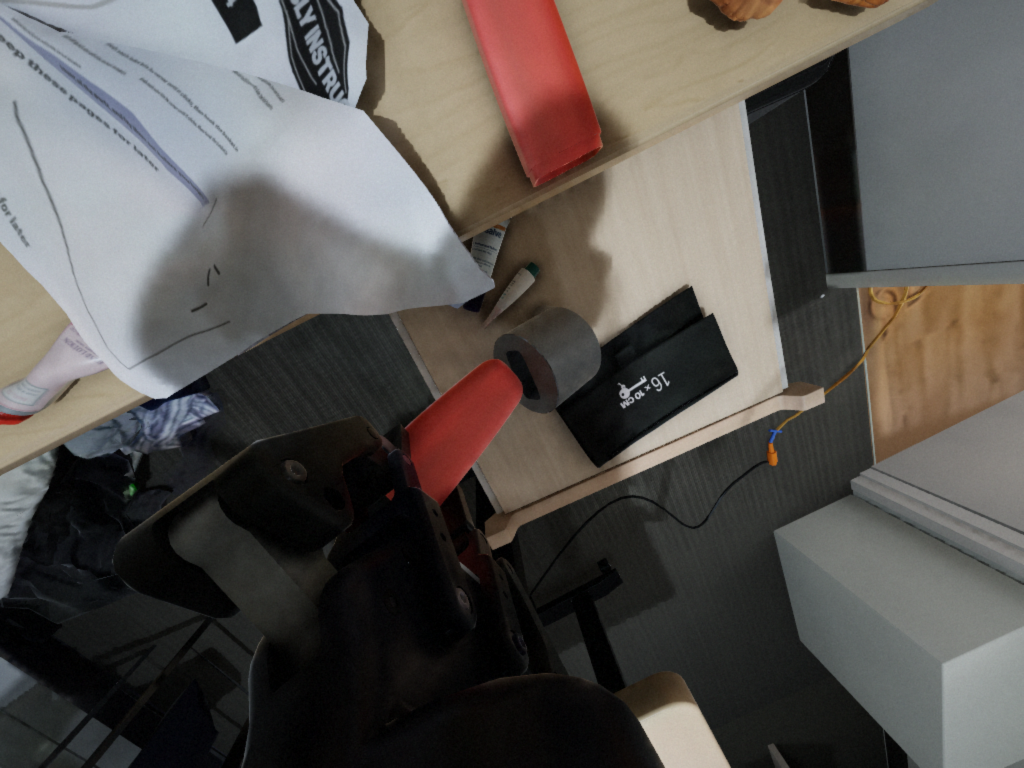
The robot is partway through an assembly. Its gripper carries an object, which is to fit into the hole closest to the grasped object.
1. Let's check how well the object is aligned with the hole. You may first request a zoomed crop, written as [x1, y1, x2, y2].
[270, 270, 570, 570]
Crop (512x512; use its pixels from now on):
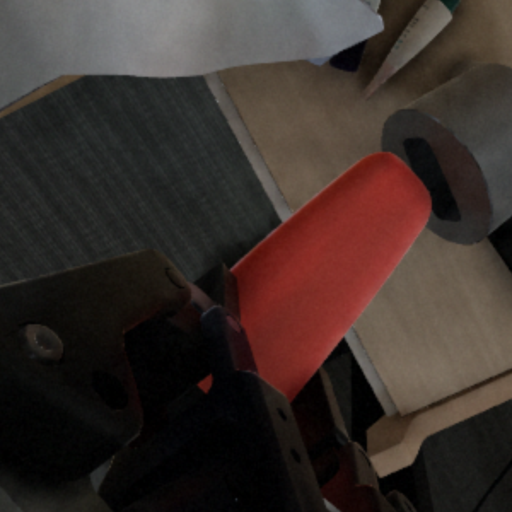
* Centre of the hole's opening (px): (431, 180)
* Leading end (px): (407, 173)
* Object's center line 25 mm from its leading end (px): (370, 214)
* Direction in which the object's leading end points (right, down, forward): [0.58, -0.65, 0.49]
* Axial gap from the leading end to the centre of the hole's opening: 0.0076 m
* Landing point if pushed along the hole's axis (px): (421, 164)
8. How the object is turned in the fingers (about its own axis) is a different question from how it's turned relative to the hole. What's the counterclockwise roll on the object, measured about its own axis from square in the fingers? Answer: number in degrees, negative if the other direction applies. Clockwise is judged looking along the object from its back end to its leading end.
15
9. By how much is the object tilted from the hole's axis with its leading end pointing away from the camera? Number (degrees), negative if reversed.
1
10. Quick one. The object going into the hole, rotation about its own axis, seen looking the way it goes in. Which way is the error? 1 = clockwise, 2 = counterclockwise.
2
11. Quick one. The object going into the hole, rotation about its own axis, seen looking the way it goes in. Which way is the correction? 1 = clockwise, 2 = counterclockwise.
1
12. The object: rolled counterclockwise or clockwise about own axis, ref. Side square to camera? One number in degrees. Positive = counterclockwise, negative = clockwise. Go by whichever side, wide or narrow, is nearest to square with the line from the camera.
-10
